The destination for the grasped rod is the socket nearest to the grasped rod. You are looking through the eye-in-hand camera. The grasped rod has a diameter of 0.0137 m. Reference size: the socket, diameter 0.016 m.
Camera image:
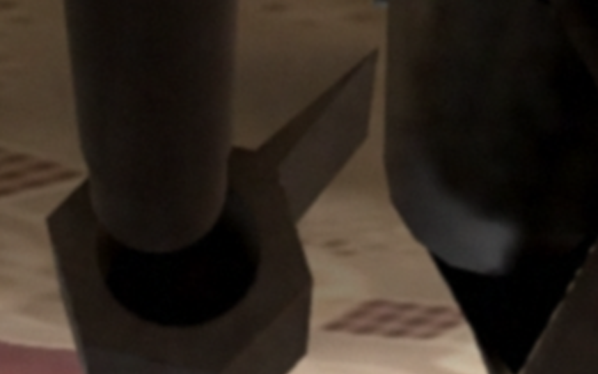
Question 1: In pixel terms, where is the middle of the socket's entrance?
[178, 246]
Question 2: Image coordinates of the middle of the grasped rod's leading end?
[157, 189]
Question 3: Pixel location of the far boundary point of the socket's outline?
[172, 168]
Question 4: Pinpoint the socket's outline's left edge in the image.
[95, 252]
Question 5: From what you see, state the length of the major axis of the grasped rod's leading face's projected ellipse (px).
136 px
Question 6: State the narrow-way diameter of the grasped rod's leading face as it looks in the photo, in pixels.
128 px
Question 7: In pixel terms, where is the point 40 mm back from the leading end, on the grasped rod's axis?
[152, 35]
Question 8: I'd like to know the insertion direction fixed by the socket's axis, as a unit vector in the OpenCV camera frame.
[0.06, 0.39, 0.92]
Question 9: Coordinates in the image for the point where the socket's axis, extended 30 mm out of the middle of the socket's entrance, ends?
[171, 140]
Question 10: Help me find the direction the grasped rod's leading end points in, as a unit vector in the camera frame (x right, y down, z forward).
[0.05, 0.38, 0.92]
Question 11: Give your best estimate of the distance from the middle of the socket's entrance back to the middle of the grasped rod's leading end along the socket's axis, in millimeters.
10 mm
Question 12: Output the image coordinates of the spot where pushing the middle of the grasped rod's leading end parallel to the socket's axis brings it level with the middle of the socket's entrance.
[160, 221]
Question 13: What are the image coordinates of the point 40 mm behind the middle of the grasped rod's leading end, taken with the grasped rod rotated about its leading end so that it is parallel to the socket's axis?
[145, 28]
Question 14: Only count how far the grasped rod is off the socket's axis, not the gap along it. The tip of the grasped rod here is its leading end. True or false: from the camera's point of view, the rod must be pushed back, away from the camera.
False
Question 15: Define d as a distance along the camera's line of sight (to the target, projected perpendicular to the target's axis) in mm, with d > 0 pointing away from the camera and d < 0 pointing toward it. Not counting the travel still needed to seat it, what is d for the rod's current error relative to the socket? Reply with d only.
3
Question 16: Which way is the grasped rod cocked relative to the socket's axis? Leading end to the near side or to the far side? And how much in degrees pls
far side, 1°
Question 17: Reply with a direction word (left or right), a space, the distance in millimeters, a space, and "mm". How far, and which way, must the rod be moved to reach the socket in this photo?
right 2 mm
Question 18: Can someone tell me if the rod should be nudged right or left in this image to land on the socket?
It should be nudged right.
